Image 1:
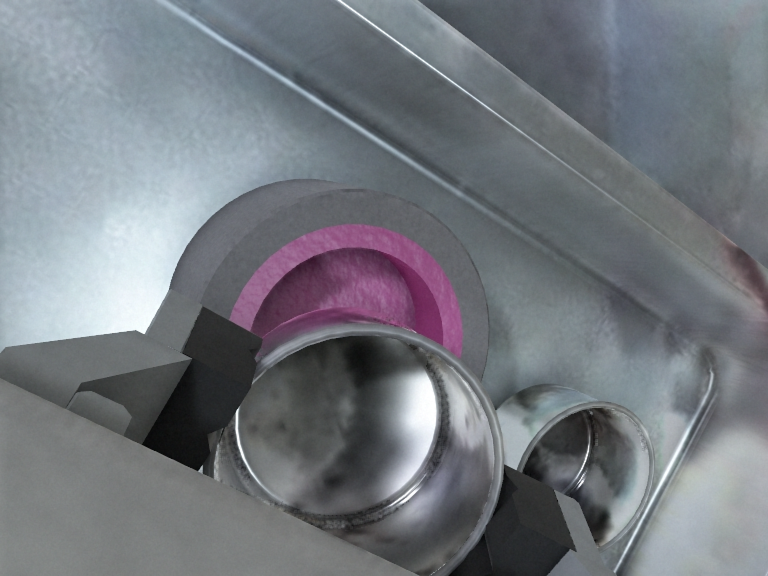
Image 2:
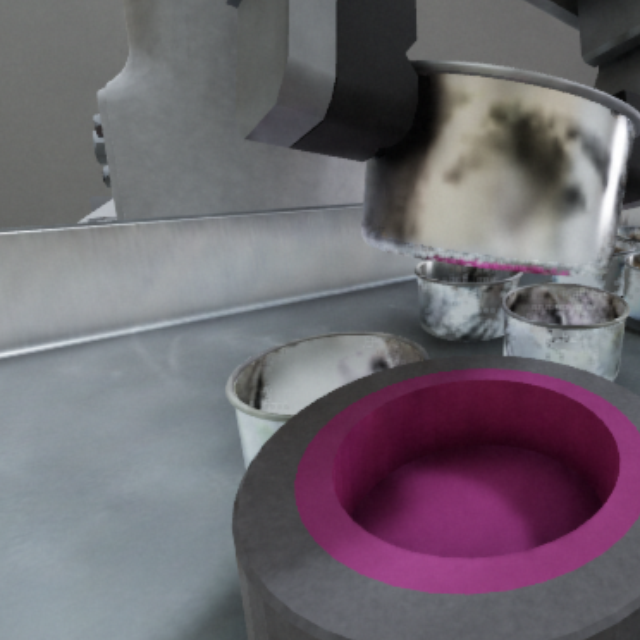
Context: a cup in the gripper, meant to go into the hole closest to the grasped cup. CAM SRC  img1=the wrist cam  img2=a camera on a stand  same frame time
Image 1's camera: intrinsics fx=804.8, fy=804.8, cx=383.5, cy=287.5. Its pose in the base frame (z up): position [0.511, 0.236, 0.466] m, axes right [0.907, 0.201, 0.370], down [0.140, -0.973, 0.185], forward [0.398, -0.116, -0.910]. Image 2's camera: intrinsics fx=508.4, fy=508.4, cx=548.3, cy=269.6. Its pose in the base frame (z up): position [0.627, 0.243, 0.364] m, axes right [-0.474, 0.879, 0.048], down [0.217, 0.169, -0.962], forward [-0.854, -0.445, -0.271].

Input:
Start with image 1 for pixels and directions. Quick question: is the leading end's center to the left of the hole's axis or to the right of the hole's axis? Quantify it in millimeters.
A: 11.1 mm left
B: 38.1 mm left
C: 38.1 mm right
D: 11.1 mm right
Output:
A

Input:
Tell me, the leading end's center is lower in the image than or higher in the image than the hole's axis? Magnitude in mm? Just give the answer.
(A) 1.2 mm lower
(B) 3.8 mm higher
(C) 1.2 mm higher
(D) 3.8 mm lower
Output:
D

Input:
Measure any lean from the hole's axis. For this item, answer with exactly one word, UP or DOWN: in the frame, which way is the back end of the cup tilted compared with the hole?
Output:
UP

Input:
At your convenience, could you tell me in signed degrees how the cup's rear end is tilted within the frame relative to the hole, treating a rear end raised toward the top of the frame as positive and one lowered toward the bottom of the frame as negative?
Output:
+2°

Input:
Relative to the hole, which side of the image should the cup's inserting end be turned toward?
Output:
Left

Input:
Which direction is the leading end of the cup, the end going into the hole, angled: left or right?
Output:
right

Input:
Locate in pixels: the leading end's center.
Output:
(339, 418)

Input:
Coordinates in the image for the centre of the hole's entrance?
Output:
(349, 350)

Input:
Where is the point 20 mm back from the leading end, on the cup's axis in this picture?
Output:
(355, 463)

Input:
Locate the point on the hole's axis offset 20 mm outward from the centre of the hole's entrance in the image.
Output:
(386, 378)

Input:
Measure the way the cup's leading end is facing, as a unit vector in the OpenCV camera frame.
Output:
[-0.17, -0.17, 0.97]

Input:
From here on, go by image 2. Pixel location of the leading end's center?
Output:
(488, 259)

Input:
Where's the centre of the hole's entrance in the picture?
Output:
(481, 445)

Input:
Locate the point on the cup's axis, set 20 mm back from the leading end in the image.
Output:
(504, 133)

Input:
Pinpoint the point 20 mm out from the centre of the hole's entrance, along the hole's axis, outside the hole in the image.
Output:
(483, 323)

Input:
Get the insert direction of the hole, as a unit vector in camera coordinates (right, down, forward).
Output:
[-0.05, 0.96, 0.27]

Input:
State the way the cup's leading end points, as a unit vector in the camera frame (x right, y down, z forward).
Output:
[-0.13, 0.99, 0.08]

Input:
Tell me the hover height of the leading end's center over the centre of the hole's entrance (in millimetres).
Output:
26.4 mm

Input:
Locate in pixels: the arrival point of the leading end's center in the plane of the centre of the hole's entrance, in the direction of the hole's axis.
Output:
(486, 405)

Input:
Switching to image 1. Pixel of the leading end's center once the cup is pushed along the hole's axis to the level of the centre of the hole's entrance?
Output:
(297, 374)

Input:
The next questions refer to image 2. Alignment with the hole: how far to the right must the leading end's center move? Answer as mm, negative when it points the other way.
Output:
-0.7

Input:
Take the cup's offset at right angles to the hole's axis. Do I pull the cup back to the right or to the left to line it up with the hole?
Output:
left
